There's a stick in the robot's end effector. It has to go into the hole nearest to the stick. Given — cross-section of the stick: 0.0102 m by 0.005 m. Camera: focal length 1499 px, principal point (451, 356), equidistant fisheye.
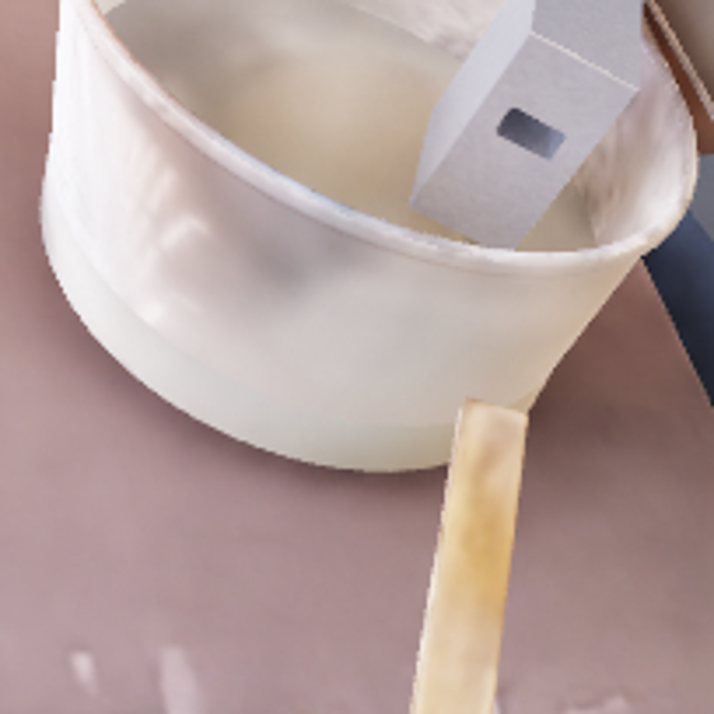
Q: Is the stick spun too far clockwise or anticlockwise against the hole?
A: anticlockwise
